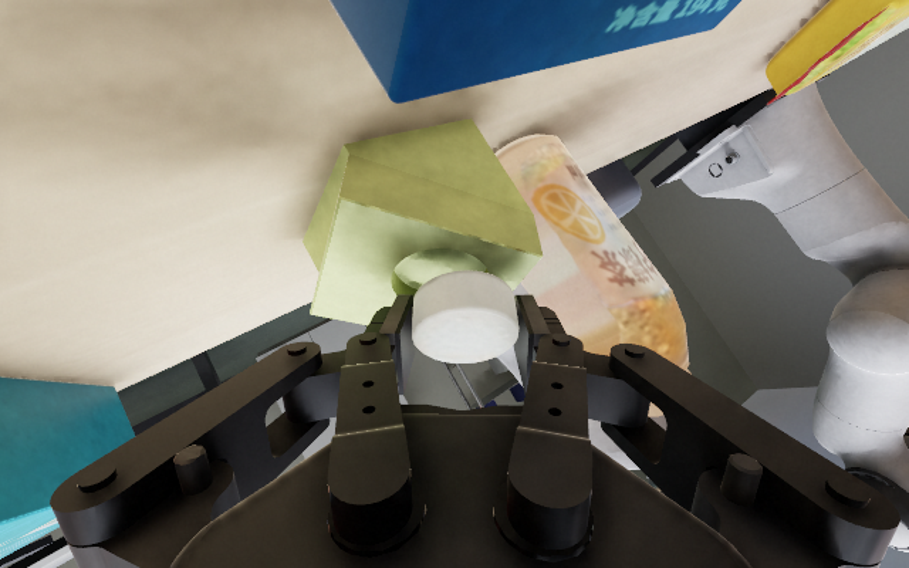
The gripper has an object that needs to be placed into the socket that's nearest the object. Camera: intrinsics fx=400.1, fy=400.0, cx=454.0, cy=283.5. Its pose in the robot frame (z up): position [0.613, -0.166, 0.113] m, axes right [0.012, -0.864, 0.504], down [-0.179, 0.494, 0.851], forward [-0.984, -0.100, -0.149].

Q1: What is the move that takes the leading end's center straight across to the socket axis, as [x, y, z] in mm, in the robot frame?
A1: [-1.9, 8.3, -3.4]
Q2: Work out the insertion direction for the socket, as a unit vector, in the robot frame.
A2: [-0.48, -0.42, -0.77]
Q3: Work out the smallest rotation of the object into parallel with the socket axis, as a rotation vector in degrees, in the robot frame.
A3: [0, 0, 0]
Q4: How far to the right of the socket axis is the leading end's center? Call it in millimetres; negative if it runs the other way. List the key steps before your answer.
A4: Leading end at (463, 302), socket at (440, 282)
Gap along the axis ≈ 11.6 mm
Pushed straight in, it lands at (462, 279)
Its miss has a component of 21.9 px right
Scale that way ≈ 2.46 px/mm
Offset = 21.9 / 2.46 = 8.9 mm
Answer: 8.9
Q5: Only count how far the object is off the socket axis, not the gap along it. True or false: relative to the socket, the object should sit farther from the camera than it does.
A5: True
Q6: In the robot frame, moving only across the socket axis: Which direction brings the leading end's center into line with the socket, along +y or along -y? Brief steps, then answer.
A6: Move right ≈ -8.9 mm, along [0.01, -0.88, 0.47]
Move to the far side ≈ 2.0 mm, along [-0.88, 0.22, 0.43]
y: -8.9 × -0.88 + 2.0 × 0.22 = 8.3 mm
Answer: +y
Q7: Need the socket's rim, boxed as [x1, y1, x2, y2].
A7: [390, 248, 489, 311]
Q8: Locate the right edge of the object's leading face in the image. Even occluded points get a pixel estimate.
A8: (513, 300)
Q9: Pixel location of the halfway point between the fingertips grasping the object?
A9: (465, 323)
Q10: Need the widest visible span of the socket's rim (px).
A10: 99
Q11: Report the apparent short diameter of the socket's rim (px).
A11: 62
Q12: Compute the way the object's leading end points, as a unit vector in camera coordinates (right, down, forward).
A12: [-0.03, -0.78, 0.62]
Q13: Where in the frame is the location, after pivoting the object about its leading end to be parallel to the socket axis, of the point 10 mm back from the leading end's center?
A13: (464, 323)
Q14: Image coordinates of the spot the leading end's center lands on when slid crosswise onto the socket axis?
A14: (440, 305)
